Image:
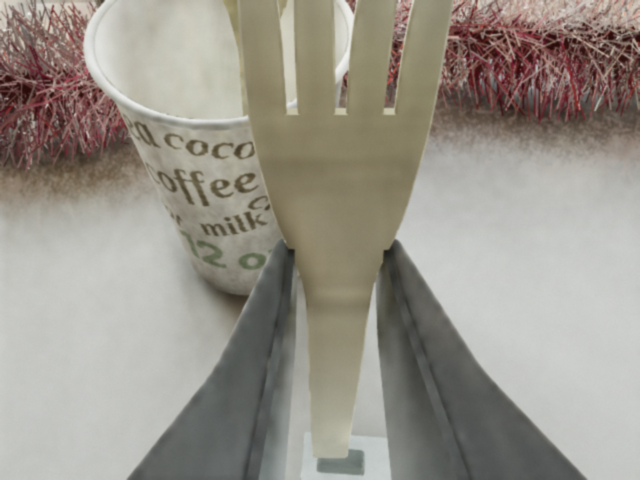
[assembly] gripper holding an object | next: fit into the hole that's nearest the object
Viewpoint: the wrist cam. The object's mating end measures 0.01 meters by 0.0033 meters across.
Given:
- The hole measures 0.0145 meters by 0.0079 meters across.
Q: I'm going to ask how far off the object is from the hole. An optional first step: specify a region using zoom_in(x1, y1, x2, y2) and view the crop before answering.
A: zoom_in(280, 360, 400, 480)
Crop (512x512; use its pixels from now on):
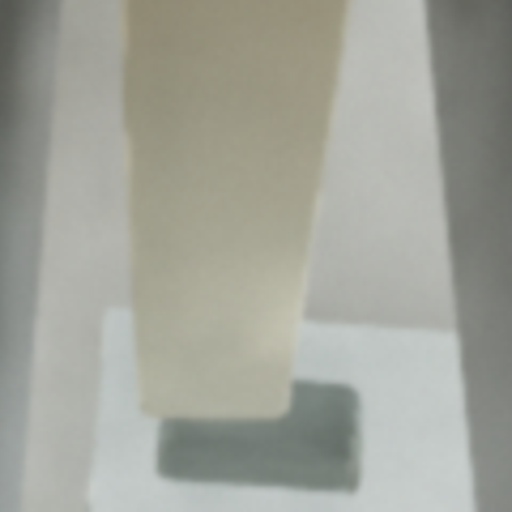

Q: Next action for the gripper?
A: Roll the object 4.0° clockwise, as seen from its top. Shift the object 3.3 mm right and 4.5 mm farther from the camera. Then slide it straight in.
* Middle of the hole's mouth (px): (260, 430)
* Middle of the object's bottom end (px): (213, 394)
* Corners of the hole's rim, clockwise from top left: (163, 369), (363, 384), (360, 494), (155, 478)
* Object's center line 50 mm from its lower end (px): (225, 87)
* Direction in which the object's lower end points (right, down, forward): [0.00, 0.58, 0.82]
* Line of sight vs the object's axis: 16.8°
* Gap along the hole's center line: 20.3 mm
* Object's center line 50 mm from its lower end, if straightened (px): (227, 57)
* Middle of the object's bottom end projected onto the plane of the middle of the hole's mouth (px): (209, 491)
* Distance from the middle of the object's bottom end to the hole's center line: 5.6 mm
